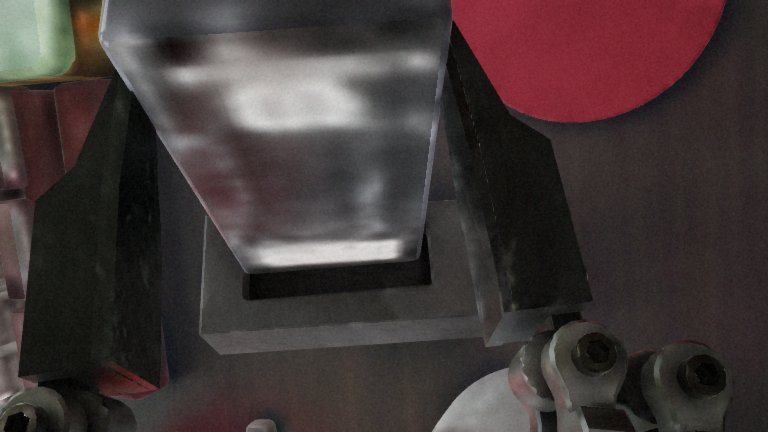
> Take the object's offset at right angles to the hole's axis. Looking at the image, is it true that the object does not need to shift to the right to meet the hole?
No

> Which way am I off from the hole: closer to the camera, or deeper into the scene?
Deeper into the scene.

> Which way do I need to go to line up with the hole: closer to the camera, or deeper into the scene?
Closer to the camera.
